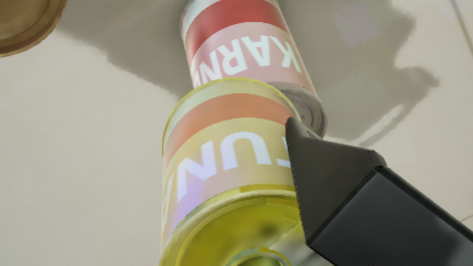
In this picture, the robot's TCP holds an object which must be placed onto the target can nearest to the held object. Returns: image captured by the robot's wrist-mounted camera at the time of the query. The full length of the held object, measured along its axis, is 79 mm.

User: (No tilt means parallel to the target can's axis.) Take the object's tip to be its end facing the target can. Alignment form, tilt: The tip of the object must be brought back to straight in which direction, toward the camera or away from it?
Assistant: The tip must be brought back 21° toward the camera.
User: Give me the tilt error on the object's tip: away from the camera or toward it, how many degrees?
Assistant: Away from the camera, 21°
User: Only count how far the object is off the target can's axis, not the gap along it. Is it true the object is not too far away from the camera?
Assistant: Yes
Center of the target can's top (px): [266, 135]
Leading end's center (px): [233, 143]
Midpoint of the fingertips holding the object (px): [266, 206]
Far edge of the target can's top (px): [276, 173]
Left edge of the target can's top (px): [205, 153]
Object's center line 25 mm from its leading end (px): [240, 176]
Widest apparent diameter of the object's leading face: 142 px
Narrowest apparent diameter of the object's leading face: 126 px
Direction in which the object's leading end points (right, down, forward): [-0.10, -0.37, 0.92]
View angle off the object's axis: 28°
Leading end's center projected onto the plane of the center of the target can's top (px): [225, 111]
